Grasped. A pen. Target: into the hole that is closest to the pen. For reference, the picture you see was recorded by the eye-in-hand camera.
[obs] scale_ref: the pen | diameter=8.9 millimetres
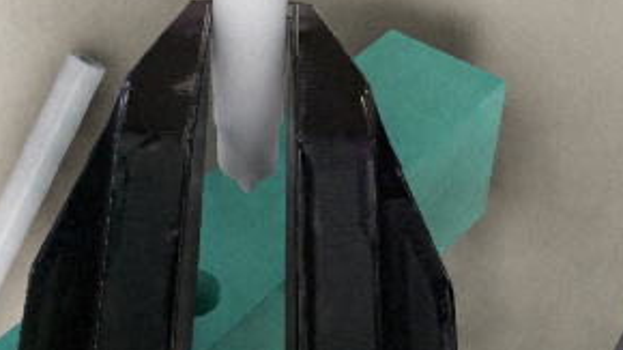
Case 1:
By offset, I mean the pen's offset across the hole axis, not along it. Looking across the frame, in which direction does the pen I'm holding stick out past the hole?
To the right.
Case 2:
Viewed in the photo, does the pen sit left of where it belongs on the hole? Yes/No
No
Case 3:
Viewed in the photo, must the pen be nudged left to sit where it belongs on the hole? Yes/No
Yes
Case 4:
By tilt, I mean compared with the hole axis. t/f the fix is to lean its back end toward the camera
false
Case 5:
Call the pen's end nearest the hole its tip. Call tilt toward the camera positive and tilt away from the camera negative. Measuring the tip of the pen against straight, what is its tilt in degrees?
-4.0°
